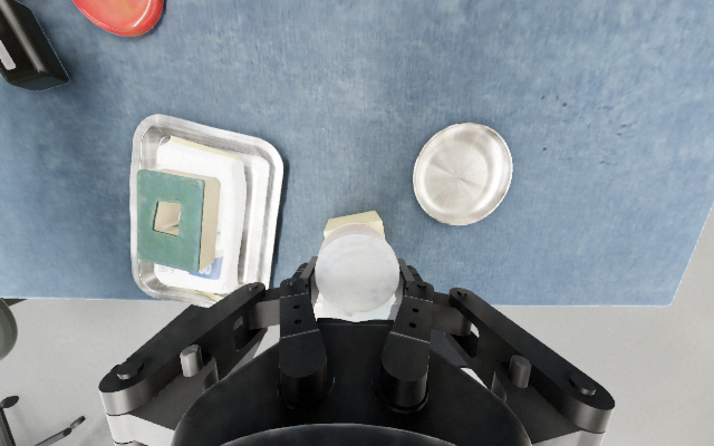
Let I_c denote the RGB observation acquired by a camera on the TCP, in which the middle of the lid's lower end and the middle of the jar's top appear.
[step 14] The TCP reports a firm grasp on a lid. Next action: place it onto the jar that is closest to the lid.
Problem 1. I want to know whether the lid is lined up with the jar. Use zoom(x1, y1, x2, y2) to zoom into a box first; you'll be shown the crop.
zoom(220, 200, 440, 420)
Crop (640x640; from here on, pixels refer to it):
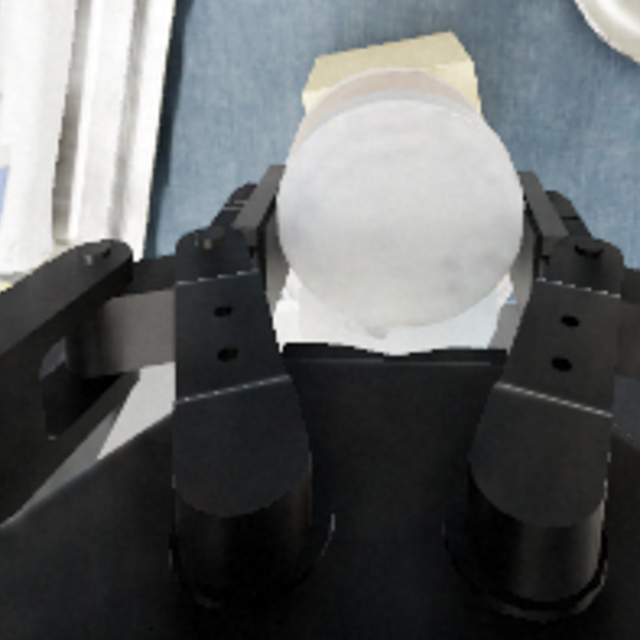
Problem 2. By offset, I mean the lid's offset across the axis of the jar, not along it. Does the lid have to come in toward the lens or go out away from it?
out
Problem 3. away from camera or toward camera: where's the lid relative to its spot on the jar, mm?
toward camera, 30.0 mm
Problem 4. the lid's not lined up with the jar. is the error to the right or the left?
to the right
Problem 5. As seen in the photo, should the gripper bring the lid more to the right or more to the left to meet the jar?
It should bring it more to the left.
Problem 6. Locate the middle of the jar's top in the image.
(398, 311)
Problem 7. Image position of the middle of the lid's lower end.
(400, 199)
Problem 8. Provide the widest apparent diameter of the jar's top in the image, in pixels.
203
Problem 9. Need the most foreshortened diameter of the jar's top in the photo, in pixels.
176
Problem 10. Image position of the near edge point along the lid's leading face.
(391, 88)
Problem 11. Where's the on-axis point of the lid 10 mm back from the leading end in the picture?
(400, 220)
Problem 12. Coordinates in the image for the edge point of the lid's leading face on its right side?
(517, 192)
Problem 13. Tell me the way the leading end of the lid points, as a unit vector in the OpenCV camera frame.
[0.01, -0.22, 0.97]
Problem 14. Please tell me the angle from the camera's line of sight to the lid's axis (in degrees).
25
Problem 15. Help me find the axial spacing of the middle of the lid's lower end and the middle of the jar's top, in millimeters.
2.3
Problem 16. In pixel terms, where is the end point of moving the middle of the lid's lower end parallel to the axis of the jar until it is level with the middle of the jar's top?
(400, 195)
